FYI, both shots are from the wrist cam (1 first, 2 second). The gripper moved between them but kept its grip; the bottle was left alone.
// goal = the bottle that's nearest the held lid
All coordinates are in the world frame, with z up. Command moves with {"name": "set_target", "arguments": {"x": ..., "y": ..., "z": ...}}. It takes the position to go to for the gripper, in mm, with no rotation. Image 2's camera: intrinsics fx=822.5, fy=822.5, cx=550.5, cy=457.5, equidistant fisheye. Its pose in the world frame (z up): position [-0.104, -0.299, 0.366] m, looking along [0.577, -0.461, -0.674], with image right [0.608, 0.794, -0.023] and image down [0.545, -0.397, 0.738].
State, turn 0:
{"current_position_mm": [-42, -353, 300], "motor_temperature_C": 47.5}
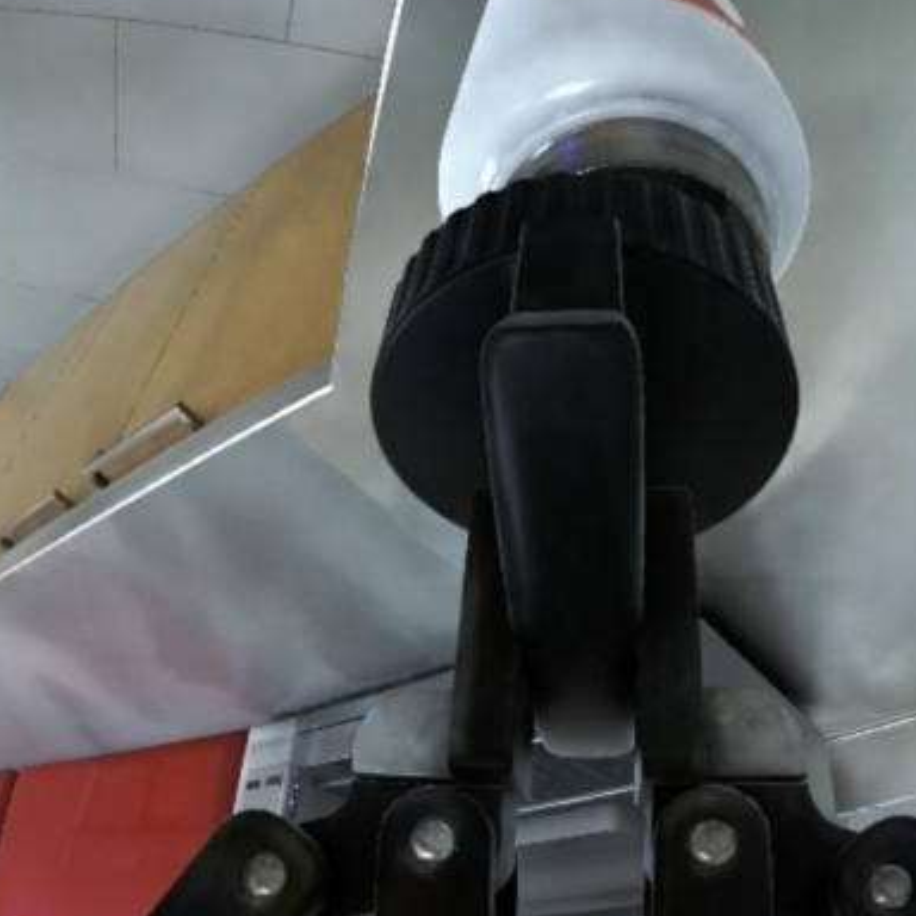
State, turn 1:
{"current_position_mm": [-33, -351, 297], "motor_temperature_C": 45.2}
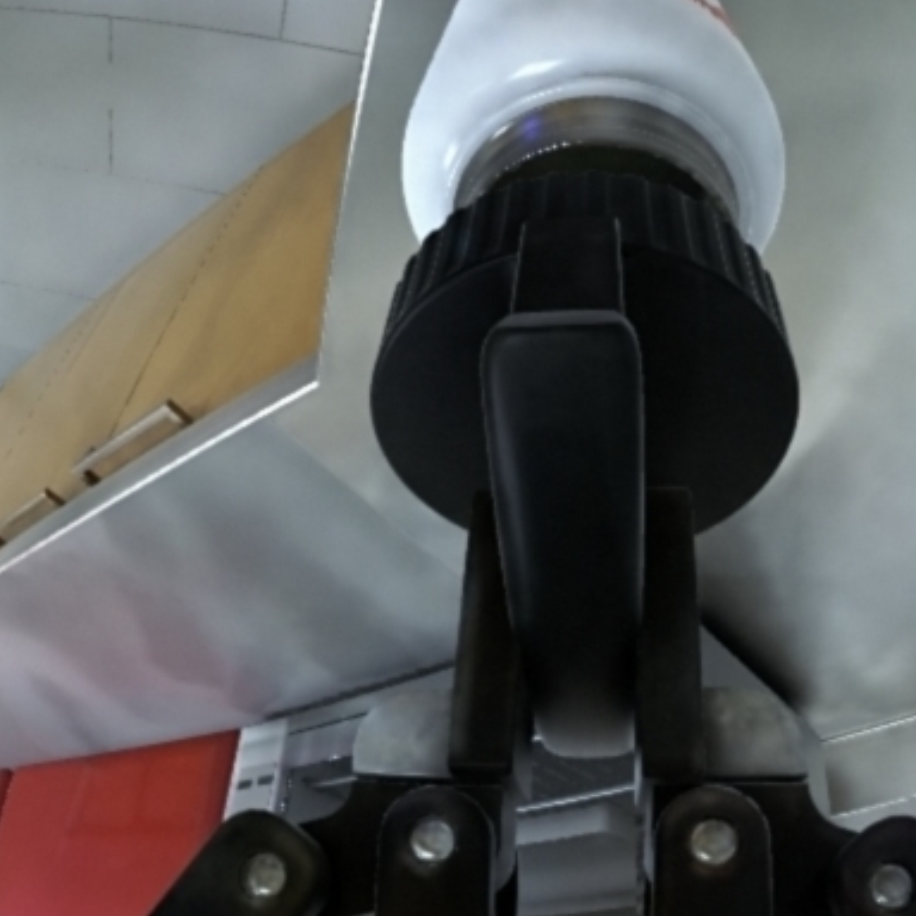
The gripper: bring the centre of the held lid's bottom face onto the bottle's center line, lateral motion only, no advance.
{"name": "set_target", "arguments": {"x": -32, "y": -349, "z": 297}}

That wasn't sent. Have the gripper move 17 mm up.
{"name": "set_target", "arguments": {"x": -33, "y": -351, "z": 314}}
